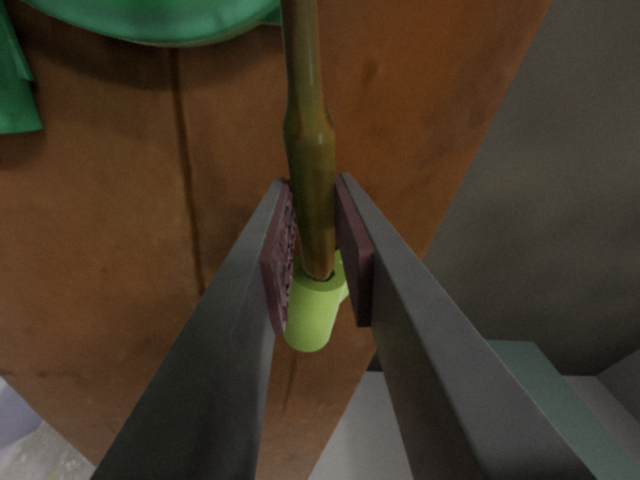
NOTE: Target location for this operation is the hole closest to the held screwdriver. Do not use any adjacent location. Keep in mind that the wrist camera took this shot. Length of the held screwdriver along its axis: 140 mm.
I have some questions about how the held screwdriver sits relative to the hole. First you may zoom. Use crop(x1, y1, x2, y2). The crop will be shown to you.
crop(250, 180, 400, 330)
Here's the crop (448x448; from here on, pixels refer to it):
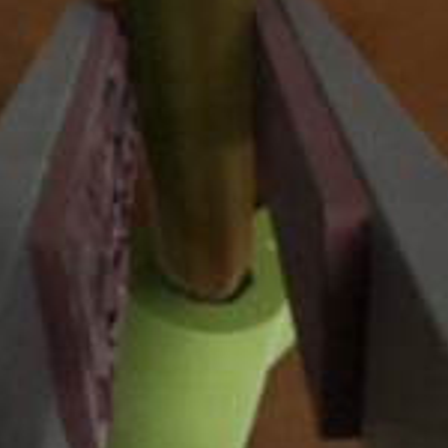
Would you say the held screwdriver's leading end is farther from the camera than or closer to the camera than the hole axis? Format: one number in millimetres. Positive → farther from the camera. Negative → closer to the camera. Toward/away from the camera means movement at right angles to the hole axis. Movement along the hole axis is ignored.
-4.7
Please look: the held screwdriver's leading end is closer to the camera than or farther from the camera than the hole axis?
Closer
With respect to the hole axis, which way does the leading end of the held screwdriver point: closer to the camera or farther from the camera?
Farther
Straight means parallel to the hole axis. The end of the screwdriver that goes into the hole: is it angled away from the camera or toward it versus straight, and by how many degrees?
Away from the camera, 10°
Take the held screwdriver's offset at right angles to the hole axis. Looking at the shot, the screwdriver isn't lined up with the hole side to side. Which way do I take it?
Left
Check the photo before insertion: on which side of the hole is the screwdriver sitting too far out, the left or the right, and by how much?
The right, 1.0 mm
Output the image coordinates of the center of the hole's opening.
[205, 269]
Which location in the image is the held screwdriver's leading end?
[208, 284]
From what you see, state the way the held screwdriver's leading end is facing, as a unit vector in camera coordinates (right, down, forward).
[0.05, 0.72, 0.69]
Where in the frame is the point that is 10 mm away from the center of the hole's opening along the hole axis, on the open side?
[214, 223]
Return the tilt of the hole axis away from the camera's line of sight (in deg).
48
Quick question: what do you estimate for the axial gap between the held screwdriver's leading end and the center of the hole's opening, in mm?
1.2
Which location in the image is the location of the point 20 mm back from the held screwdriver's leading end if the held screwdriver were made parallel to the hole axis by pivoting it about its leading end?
[229, 186]
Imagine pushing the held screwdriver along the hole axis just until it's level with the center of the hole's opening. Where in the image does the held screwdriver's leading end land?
[207, 289]
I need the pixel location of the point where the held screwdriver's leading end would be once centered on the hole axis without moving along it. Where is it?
[206, 264]
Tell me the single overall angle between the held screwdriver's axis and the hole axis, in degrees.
14
